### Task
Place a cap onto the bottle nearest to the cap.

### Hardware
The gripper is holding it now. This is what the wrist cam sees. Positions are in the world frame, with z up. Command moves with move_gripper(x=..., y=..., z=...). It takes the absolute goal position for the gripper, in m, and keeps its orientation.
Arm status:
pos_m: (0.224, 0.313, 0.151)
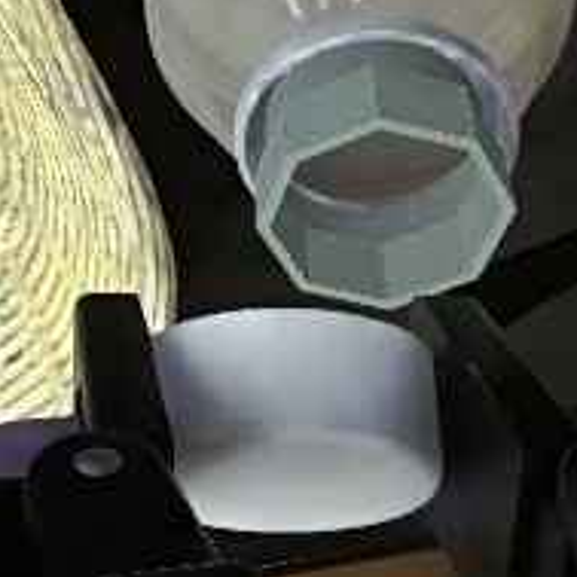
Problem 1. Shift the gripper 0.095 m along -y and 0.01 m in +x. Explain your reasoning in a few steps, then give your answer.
Now at (0.224, 0.313, 0.151)
Move by (0.010, -0.095, 0.000)
x: 0.224 + 0.010 = 0.234
y: 0.313 - 0.095 = 0.218
z: 0.151 + 0.000 = 0.151
Answer: move_gripper(x=0.234, y=0.218, z=0.151)
